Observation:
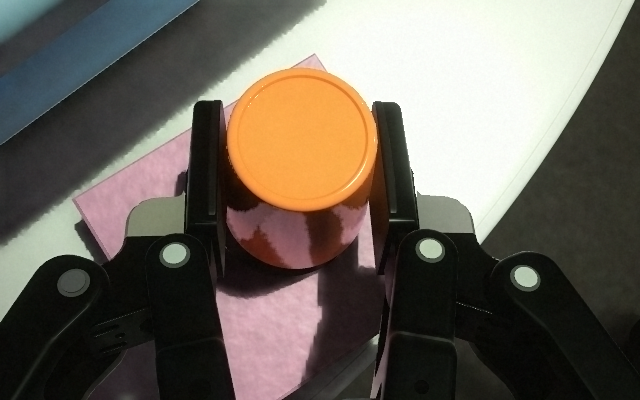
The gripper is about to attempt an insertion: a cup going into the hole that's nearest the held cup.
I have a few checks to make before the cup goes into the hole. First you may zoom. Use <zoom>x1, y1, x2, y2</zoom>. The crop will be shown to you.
<zoom>180, 60, 450, 330</zoom>
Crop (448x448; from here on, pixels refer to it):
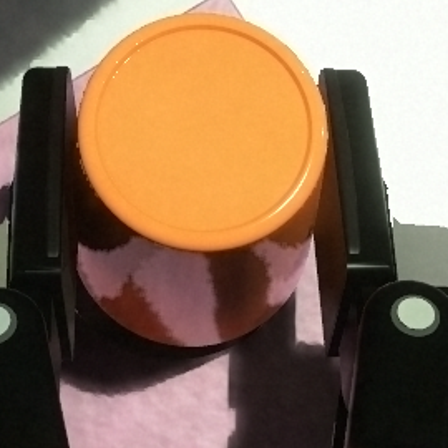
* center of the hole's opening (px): (176, 231)
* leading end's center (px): (190, 226)
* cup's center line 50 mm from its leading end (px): (202, 134)
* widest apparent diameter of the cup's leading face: 241 px
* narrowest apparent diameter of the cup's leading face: 233 px
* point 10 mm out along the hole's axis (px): (177, 222)
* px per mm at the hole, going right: 5.8

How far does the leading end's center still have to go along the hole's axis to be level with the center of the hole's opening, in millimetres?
Unclear from nearly end-on: roughly 2 to 22 mm. A side view would help.
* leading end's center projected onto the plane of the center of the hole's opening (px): (189, 233)

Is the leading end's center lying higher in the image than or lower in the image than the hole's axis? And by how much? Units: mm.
lower, 0.3 mm

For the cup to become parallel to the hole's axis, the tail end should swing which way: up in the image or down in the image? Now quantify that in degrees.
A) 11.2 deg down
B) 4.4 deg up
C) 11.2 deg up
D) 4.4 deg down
D

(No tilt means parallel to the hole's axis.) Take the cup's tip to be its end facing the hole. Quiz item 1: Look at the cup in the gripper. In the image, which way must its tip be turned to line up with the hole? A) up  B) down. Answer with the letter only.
A
